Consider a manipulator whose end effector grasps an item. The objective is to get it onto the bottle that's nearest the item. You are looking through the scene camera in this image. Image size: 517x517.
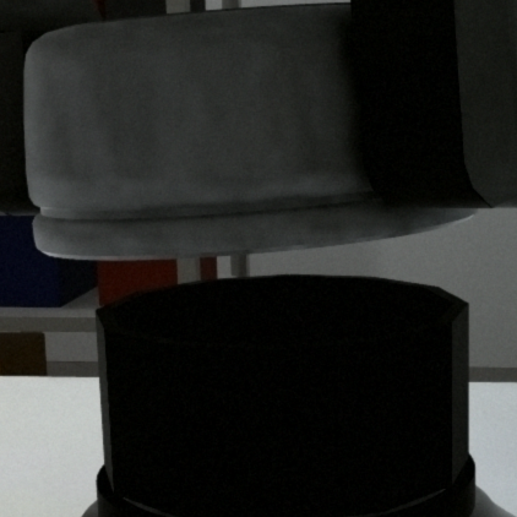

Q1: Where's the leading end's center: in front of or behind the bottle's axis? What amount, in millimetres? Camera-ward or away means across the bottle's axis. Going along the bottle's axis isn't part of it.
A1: 0 mm
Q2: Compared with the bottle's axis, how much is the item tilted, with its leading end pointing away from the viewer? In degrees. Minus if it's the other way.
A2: -2.6
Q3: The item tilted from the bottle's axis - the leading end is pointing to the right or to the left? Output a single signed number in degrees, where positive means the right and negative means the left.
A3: +3.6
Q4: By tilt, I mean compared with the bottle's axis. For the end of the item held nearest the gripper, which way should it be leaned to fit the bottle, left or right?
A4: right
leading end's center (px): (260, 229)
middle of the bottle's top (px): (282, 305)
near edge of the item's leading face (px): (259, 254)
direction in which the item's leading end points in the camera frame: [0.07, 0.98, 0.17]
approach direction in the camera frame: [0.01, 0.98, 0.21]
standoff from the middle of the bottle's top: 7 mm
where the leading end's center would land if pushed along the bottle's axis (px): (263, 305)
